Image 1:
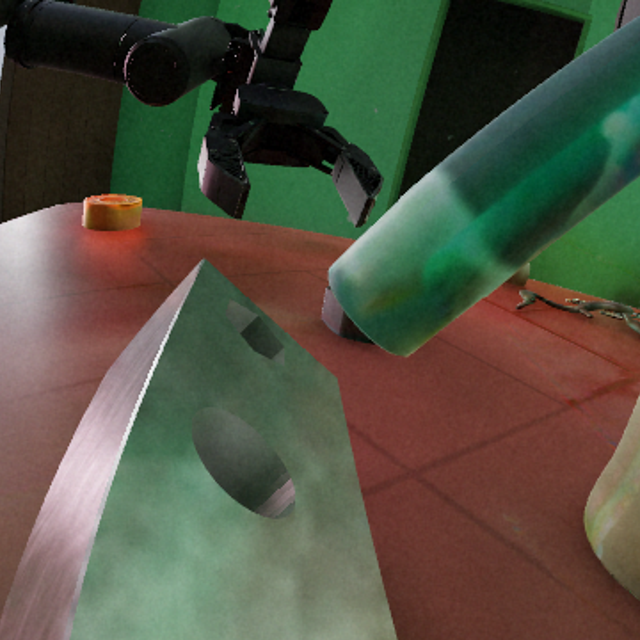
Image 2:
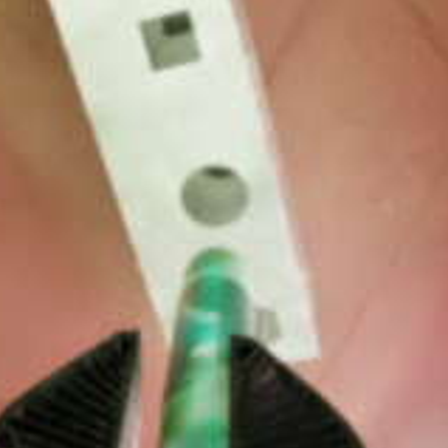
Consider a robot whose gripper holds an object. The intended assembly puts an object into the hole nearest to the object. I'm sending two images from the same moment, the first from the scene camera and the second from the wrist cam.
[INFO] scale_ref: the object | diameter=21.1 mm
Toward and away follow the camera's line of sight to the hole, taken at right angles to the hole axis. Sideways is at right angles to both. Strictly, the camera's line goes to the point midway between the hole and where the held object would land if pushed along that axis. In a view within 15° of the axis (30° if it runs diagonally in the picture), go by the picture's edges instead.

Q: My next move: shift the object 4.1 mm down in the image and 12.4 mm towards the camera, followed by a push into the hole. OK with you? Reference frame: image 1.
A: Not yet. Tilt the object's back end 7.6° away from the camera, pivoting on its leading end. Then make that move, and guide it straight in.
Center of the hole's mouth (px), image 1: [245, 461]
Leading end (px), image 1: [368, 313]
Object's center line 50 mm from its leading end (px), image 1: [605, 119]
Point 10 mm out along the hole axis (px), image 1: [287, 421]
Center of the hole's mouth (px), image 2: [214, 196]
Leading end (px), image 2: [217, 277]
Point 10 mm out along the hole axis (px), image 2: [212, 210]
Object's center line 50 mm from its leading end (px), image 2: [213, 359]
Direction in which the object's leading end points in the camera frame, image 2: [0.06, -0.33, 0.94]
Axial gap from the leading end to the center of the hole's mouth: 28.4 mm
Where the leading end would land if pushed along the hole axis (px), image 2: [221, 232]
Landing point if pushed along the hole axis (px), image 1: [252, 420]
